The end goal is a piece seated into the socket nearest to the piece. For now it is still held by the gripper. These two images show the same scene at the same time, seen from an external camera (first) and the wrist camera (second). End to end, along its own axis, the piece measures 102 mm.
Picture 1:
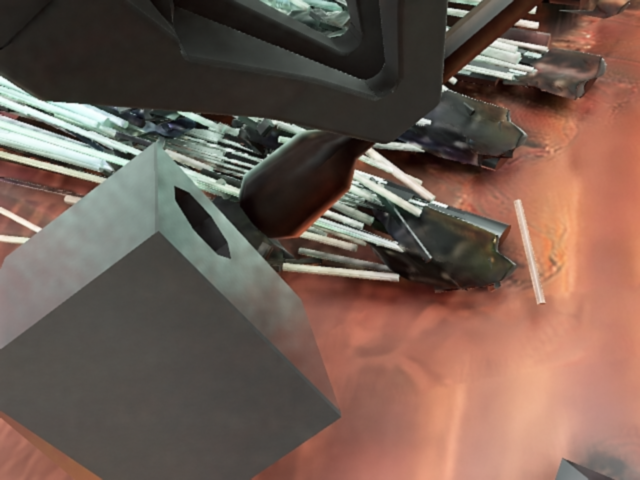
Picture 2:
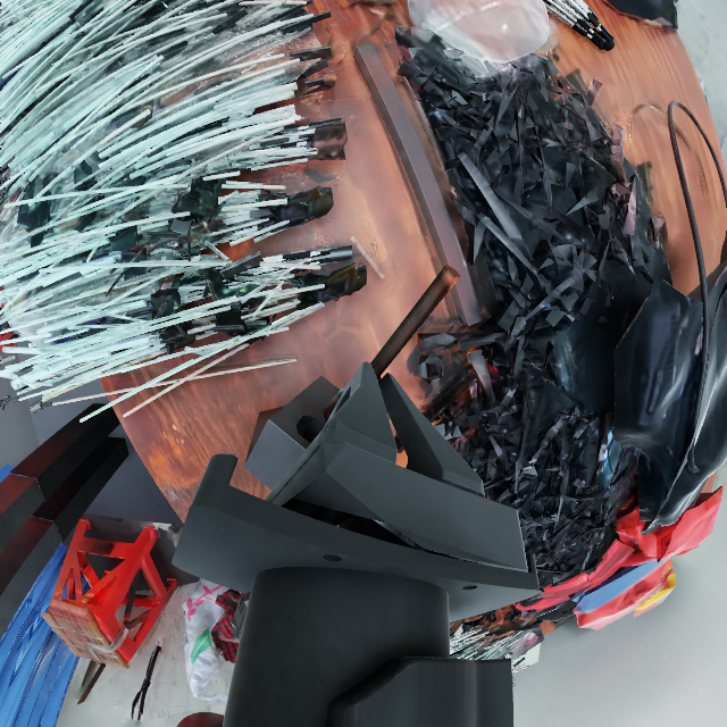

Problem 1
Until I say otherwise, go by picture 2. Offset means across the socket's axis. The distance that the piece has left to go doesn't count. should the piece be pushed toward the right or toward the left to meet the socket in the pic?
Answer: toward the left
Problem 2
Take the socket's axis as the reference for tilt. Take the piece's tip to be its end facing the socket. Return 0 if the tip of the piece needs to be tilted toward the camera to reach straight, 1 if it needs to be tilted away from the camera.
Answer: 0
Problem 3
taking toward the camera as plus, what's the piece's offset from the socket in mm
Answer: -3 mm
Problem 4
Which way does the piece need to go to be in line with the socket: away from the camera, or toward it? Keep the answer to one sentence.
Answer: It needs to go toward the camera.
